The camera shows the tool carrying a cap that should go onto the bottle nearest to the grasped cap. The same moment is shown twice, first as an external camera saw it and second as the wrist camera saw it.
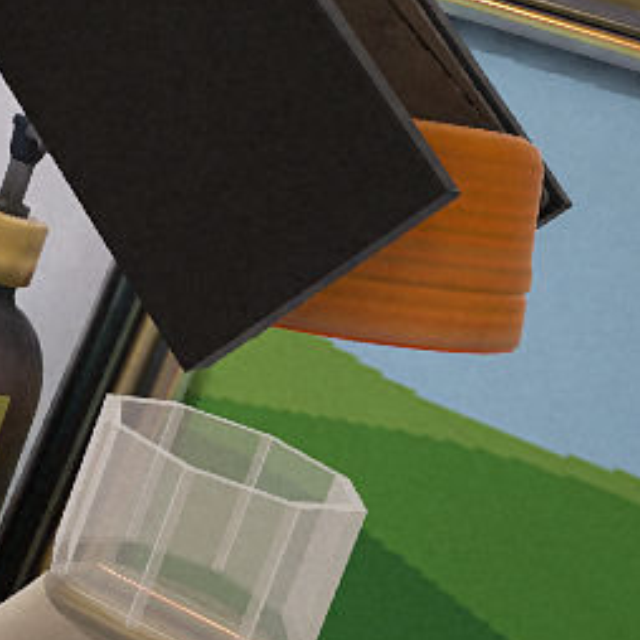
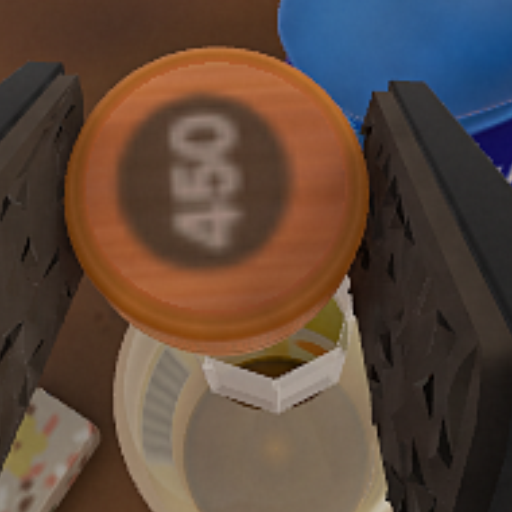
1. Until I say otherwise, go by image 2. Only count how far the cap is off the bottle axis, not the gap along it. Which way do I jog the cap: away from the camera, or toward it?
toward

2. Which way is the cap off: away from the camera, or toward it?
away

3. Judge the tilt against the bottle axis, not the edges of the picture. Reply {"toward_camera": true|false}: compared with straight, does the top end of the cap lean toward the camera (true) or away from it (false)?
{"toward_camera": true}

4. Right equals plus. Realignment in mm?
5.0 mm

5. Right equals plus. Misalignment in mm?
-5.0 mm

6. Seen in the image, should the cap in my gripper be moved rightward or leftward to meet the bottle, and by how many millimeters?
Rightward, 5.0 mm
